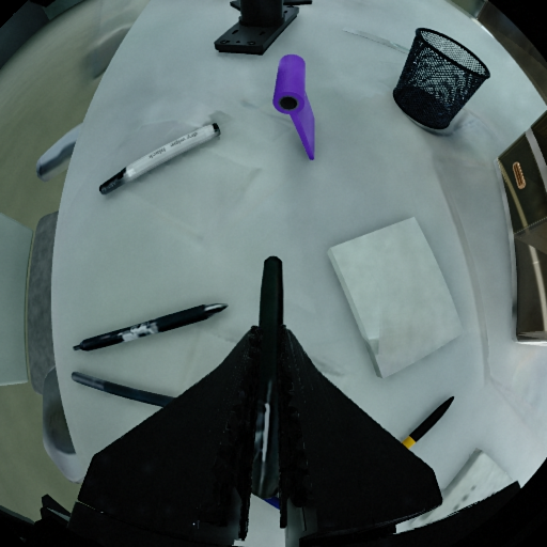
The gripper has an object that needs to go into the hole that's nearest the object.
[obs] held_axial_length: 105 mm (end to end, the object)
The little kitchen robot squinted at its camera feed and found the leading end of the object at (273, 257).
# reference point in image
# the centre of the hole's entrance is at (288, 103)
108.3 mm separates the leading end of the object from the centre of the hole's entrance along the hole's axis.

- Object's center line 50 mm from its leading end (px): (270, 372)
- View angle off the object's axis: 65°
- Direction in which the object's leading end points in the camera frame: [0.02, -0.93, 0.37]
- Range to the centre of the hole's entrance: 18.0 cm
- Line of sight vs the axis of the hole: 39°
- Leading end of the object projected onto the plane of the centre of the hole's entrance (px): (288, 99)
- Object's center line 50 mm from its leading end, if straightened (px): (262, 370)
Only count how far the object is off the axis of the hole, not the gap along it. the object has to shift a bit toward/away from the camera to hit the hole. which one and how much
away, 3 mm
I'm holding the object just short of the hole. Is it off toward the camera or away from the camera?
It's off toward the camera.
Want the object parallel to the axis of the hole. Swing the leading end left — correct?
No
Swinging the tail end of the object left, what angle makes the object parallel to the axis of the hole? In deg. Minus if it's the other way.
3
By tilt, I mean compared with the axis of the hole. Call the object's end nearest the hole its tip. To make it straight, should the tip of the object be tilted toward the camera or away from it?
The tip should be tilted 9° toward the camera.
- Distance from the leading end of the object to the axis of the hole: 3 mm
